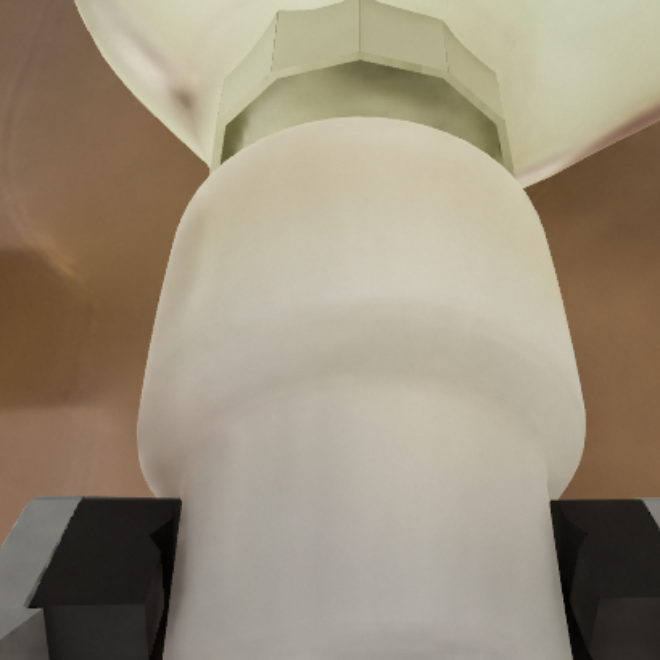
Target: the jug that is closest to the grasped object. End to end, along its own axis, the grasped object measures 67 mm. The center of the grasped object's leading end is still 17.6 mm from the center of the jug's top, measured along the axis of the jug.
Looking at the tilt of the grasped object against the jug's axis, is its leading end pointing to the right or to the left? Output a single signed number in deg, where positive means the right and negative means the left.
-1
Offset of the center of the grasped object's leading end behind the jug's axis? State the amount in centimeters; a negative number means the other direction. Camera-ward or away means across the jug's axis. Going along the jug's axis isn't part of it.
0.34
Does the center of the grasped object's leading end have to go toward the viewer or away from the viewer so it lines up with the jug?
toward
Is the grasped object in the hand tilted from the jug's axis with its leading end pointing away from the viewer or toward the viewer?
away
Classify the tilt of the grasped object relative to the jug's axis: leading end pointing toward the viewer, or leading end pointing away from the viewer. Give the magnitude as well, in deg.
away, 11°
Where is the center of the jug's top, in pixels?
(363,181)
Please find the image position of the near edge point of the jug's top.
(363,51)
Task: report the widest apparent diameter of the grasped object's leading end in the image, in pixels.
370 px
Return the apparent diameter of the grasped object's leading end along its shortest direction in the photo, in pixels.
282 px
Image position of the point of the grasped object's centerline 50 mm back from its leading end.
(367,572)
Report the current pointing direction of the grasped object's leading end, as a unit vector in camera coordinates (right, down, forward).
[-0.06, -0.64, 0.76]
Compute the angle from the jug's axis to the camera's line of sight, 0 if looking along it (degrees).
45°
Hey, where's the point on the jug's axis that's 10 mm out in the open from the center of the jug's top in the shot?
(363,225)
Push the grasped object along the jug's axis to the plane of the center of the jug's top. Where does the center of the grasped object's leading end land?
(363,195)
